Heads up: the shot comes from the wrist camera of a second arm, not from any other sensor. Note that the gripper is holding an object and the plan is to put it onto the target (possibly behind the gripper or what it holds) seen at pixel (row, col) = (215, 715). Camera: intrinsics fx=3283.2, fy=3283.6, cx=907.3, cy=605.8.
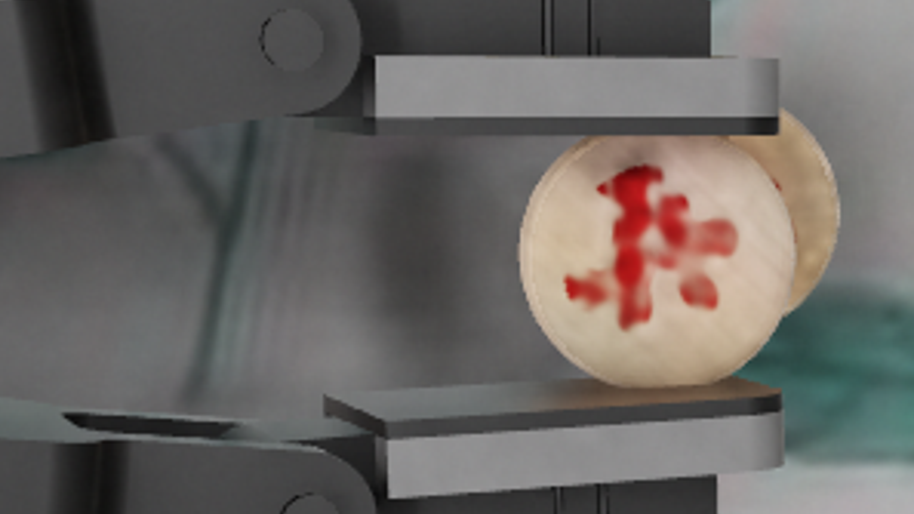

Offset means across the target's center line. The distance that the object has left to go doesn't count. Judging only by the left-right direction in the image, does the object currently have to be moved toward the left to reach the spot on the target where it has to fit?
No
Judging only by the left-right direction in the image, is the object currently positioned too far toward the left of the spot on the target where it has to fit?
Yes
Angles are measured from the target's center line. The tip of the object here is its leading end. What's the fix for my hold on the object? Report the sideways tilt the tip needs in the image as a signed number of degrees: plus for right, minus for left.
9°
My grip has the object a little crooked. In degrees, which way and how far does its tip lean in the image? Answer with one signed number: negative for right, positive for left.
9°
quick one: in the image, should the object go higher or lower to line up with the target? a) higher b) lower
a
